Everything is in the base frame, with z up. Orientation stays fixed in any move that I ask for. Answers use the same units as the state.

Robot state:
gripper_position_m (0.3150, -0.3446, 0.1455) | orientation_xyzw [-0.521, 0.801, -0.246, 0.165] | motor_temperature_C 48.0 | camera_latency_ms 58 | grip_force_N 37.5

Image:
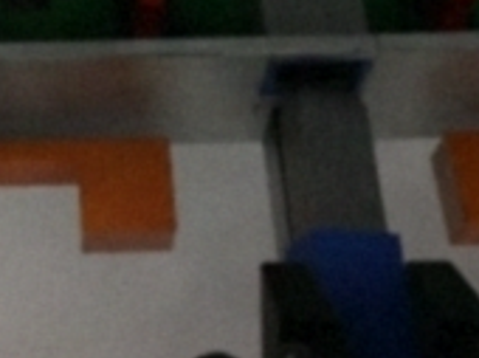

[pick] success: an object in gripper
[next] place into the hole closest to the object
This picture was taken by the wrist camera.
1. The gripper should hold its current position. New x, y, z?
(0.3150, -0.3446, 0.1455)
